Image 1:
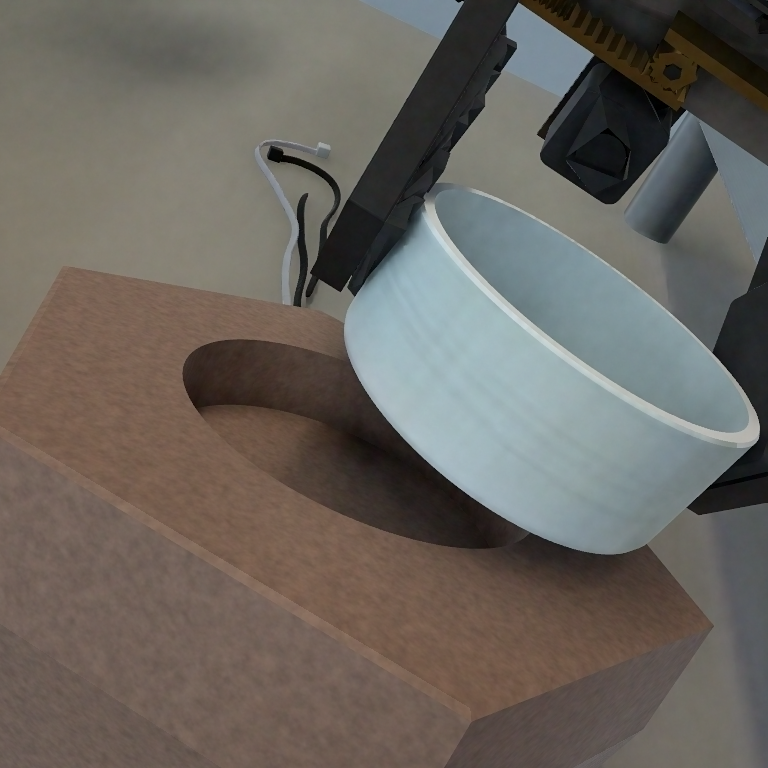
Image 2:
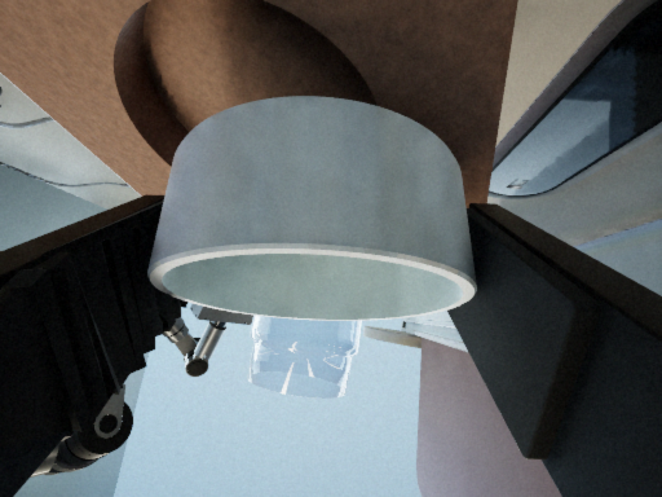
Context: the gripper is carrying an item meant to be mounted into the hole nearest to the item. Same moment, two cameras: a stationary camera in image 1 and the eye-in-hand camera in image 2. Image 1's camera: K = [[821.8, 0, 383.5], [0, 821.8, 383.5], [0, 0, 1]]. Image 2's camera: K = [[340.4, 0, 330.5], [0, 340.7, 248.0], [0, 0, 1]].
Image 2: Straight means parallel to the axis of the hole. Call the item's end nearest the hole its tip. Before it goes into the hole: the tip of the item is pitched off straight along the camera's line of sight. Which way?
Toward the lens

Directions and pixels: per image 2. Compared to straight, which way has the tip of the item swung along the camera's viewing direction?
Toward the camera

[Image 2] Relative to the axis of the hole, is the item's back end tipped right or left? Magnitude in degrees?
11° right

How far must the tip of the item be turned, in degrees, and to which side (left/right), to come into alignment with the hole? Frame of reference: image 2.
11 degrees, right
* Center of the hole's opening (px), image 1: [365, 430]
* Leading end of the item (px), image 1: [500, 413]
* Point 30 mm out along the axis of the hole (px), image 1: [432, 289]
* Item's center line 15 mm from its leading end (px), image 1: [548, 352]
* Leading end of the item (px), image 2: [318, 193]
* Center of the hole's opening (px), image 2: [253, 138]
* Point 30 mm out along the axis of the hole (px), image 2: [217, 228]
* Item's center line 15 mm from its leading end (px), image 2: [316, 248]
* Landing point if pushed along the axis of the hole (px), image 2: [328, 152]
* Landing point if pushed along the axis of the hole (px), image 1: [466, 477]
